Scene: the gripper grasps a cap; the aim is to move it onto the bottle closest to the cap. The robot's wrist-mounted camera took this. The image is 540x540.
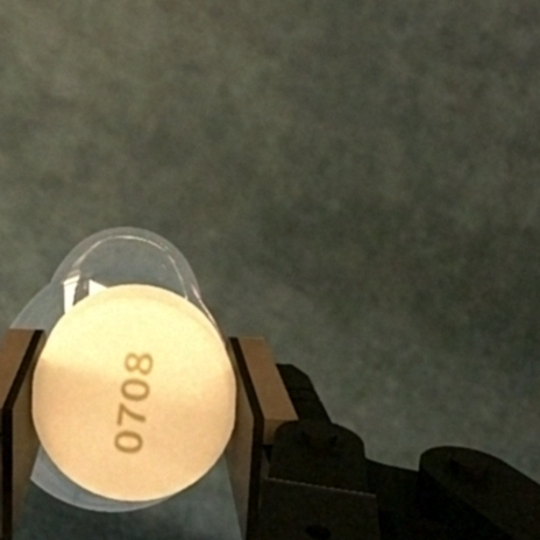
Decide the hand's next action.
Move the cap 4 mm to the left and 16 mm away from the viewer. Then push it straight on.
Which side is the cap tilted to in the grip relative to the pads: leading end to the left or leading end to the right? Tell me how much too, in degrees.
0 deg
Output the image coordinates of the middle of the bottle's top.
[105, 438]
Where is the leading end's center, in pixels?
[134, 375]
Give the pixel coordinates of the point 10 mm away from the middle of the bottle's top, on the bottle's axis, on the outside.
[102, 456]
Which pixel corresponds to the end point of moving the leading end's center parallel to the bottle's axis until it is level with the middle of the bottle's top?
[134, 365]
